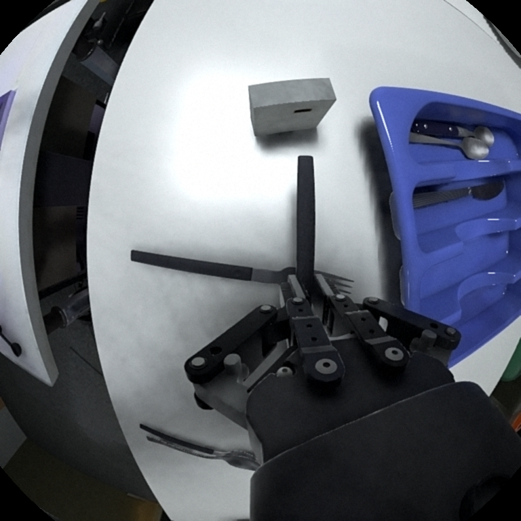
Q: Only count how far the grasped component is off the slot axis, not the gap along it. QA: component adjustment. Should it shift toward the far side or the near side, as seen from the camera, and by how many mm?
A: Far side, 5.3 mm
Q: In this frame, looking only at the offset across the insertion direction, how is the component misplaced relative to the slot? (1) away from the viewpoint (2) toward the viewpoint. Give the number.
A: 2
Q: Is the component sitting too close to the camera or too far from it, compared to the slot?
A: Too close
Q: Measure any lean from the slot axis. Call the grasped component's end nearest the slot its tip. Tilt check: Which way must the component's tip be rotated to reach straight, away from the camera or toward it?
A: The tip must be rotated 7° away from the camera.
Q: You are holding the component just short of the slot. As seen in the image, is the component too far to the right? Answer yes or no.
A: No
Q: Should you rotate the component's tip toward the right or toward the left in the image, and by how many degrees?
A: Toward the left, 11°
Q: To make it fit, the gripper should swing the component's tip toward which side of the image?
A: Left
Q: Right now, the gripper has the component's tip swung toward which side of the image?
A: Right
